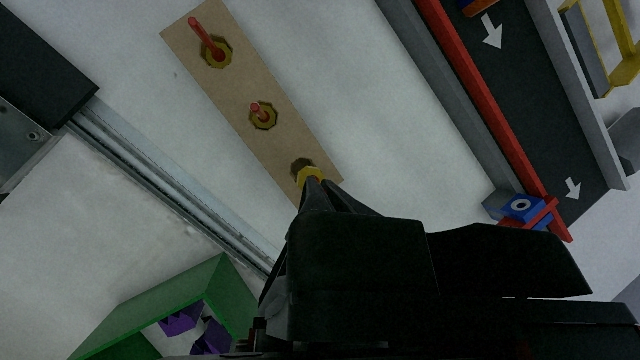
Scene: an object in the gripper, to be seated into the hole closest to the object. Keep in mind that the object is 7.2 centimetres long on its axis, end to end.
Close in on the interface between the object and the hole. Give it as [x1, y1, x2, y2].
[240, 140, 340, 240]
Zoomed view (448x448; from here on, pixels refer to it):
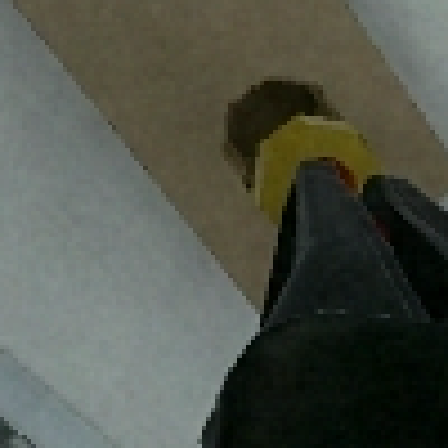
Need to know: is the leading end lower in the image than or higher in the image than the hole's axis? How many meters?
0.0014 m lower
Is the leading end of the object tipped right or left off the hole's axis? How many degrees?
Can't tell exactly from this view: probably between 30° left and 44° right. A closer look or another angle would help.
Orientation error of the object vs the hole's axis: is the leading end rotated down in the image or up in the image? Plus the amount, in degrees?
Unclear from this view: somewhere between 8° up and 66° down. A closer look or another angle would help.
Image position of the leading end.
[299, 157]
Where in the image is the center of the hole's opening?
[283, 137]
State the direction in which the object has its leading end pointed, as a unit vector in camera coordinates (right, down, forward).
[-0.20, -0.20, 0.96]
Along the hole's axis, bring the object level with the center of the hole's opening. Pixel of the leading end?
[289, 143]
